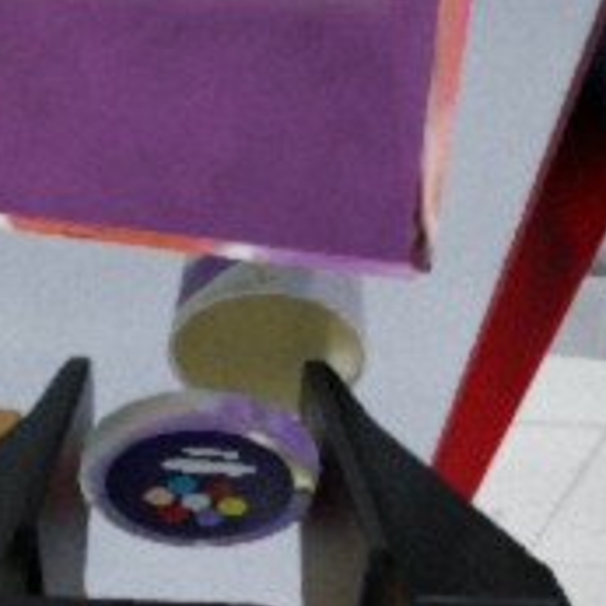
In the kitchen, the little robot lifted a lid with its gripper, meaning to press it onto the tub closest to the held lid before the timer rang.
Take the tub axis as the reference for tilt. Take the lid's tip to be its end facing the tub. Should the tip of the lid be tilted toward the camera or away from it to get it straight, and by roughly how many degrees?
Toward the camera, 4.3°

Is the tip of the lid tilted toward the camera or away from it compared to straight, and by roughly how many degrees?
Away from the camera, 4.3°

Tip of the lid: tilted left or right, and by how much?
Left by 4.4°

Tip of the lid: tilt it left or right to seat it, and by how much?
Right by 4.4°

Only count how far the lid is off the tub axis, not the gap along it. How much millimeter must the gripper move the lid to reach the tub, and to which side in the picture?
11.9 mm to the right
